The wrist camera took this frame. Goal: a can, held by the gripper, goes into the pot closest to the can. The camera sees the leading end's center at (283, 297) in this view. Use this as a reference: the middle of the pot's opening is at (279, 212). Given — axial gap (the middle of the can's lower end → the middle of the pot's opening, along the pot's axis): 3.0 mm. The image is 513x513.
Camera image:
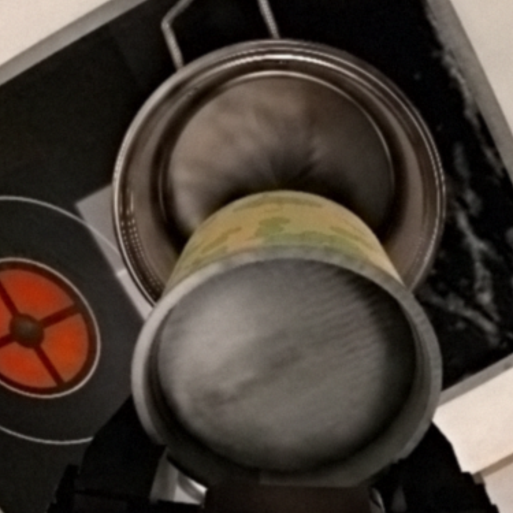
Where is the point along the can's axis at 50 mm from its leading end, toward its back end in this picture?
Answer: (287, 381)
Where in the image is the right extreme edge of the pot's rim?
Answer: (437, 208)
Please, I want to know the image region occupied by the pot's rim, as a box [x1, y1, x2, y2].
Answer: [122, 50, 436, 355]
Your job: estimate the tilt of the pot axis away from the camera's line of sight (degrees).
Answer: 14.6 degrees
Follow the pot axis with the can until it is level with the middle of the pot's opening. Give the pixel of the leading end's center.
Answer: (283, 293)
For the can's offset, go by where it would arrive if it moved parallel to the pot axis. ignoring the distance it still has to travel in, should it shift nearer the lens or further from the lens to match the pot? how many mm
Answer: nearer the lens, 25 mm
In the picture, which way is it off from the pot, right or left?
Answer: right
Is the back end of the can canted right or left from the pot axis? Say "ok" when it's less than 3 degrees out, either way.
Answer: ok
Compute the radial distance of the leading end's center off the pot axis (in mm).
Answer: 25 mm
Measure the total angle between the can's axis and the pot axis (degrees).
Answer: 0.7 degrees
